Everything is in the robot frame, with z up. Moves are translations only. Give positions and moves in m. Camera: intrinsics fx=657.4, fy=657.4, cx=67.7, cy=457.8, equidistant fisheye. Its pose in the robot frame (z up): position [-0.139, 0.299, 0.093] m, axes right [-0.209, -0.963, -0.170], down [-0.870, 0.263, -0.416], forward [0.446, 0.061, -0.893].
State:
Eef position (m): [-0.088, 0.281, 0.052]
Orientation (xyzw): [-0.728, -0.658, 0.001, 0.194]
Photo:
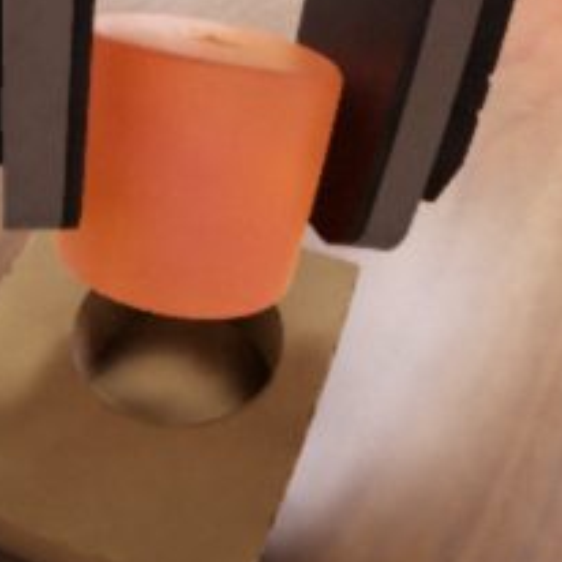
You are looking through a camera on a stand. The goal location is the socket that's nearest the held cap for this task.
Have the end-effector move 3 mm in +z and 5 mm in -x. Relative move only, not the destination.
[-0.005, 0.000, 0.003]
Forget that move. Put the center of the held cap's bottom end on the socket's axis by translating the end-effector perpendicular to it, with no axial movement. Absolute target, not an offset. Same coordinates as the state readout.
[-0.088, 0.281, 0.052]
